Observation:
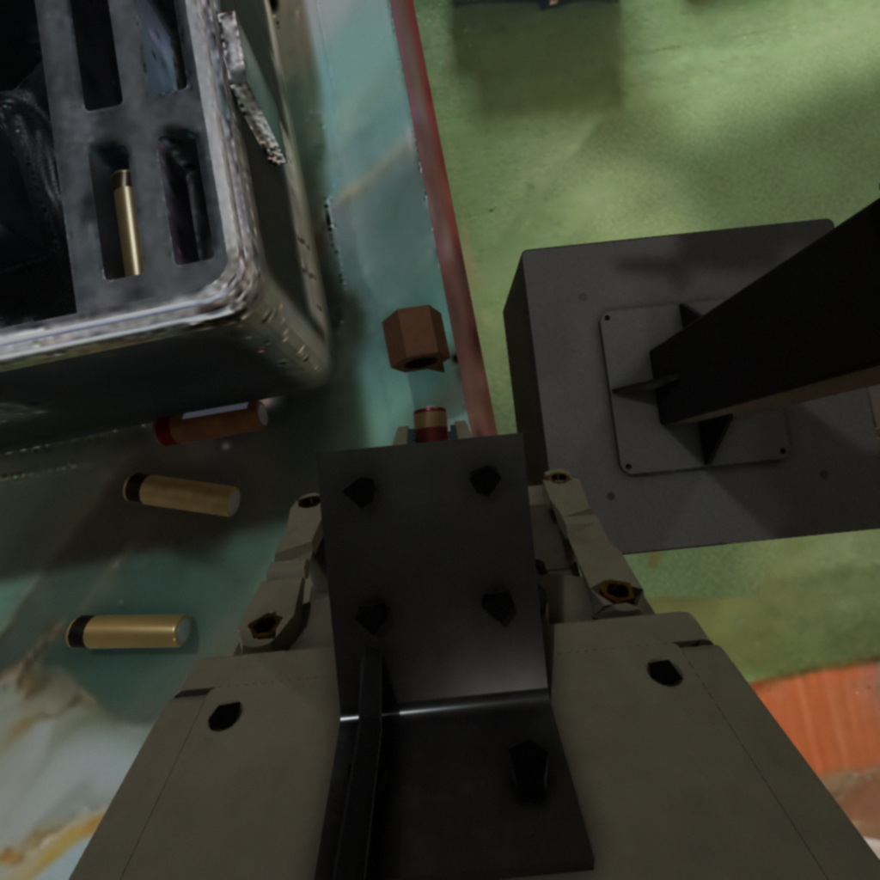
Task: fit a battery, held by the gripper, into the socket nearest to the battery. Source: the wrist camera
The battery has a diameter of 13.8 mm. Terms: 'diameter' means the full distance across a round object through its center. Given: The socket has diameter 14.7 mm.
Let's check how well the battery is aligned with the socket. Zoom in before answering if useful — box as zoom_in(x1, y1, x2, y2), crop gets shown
zoom_in(340, 300, 490, 450)
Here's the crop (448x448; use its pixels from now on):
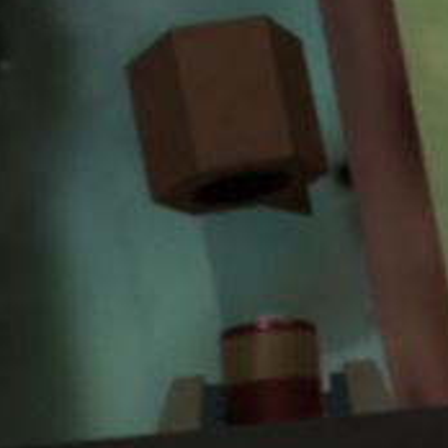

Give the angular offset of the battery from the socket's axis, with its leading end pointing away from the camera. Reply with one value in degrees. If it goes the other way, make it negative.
-1

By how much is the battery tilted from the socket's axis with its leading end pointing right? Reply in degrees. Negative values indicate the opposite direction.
+6

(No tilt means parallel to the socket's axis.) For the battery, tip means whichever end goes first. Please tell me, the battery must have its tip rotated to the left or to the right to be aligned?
To the left.

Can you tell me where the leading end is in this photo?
(266, 317)

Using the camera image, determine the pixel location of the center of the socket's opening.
(241, 188)

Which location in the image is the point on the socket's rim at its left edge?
(190, 198)

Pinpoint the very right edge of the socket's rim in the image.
(292, 178)

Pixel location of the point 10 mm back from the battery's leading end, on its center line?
(273, 387)

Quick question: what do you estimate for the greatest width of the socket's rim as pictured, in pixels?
102

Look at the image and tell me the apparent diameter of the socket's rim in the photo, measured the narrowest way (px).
28

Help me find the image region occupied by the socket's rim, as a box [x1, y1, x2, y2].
[190, 171, 291, 204]

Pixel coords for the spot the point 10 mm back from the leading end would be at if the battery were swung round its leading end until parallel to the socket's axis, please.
(280, 386)

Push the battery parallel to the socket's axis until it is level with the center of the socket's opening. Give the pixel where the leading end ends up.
(239, 182)

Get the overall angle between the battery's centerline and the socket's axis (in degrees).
6
